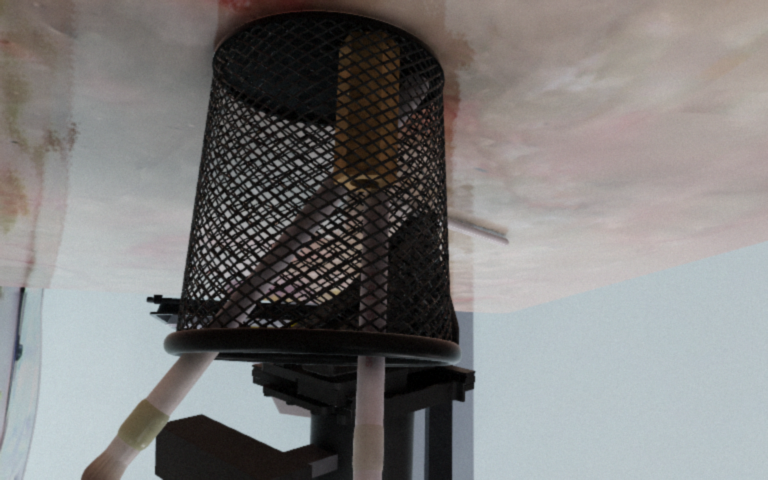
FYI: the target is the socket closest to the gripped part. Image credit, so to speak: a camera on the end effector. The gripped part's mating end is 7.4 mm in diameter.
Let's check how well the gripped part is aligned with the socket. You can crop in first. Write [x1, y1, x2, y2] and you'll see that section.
[290, 170, 430, 310]
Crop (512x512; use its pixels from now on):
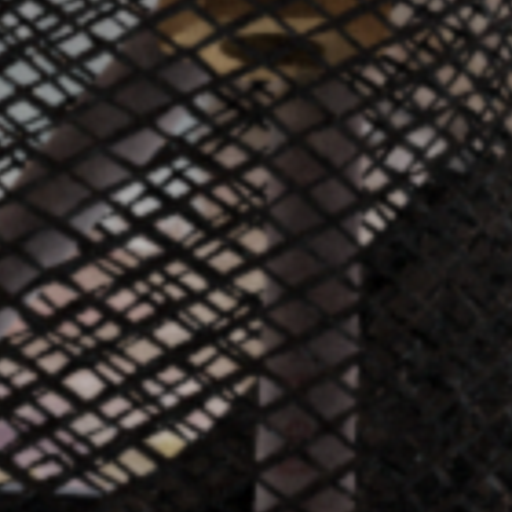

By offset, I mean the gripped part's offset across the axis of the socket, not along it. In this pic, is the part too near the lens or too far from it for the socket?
Too far

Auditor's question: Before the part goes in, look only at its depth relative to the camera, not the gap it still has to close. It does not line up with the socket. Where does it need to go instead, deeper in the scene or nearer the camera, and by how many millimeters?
Nearer the camera, 3.4 mm

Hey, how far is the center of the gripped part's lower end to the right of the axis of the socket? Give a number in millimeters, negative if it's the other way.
3.7

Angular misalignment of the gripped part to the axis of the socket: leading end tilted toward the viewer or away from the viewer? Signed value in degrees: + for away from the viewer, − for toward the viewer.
12

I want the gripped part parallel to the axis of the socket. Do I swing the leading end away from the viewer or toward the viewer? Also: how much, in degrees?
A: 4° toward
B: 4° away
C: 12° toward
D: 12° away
C
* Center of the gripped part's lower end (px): (318, 74)
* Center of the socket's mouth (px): (272, 49)
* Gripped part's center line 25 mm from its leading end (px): (309, 360)
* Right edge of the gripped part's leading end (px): (355, 75)
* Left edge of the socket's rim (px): (219, 47)
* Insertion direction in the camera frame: [0.03, -0.97, 0.22]
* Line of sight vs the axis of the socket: 72°
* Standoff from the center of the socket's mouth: 0.8 mm
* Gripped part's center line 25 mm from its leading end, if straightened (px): (308, 379)
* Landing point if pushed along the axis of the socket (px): (318, 64)
